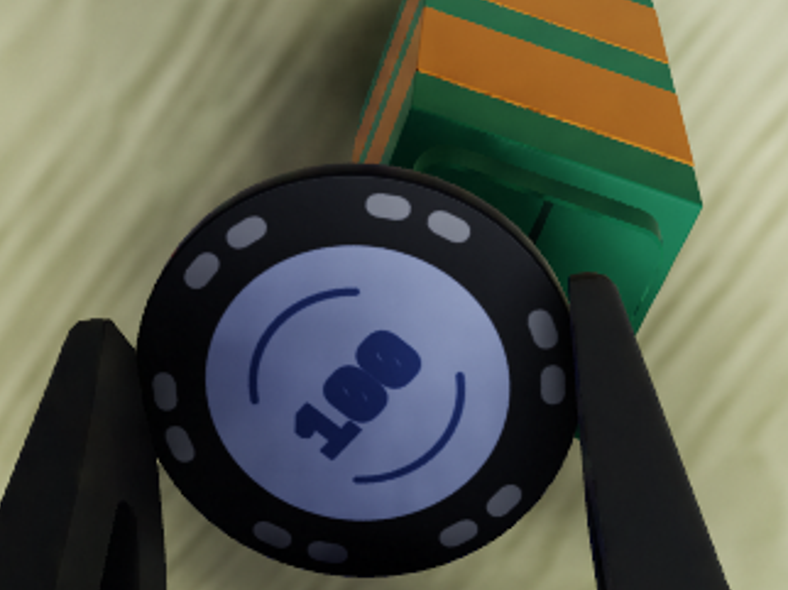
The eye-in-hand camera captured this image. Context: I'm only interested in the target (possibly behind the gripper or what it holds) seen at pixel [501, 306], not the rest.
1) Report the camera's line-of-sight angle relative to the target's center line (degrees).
30°
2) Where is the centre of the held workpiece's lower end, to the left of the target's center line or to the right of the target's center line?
Left
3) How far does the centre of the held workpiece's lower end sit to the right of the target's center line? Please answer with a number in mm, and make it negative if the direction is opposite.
-13.3
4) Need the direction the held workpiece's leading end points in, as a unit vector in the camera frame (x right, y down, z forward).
[0.09, -0.40, 0.91]
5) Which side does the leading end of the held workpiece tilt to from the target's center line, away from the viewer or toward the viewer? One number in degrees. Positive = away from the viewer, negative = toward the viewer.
8
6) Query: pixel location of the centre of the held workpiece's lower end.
(357, 372)
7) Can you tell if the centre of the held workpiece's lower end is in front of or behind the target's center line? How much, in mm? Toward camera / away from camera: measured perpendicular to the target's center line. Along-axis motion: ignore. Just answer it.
In front, 4.7 mm
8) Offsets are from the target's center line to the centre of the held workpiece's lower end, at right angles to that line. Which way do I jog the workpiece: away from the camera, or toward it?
away
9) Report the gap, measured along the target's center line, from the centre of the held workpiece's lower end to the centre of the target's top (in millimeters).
21.7 mm
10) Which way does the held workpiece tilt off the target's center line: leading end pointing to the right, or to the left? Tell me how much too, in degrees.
0°
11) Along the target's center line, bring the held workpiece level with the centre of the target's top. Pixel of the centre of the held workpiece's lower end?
(374, 257)
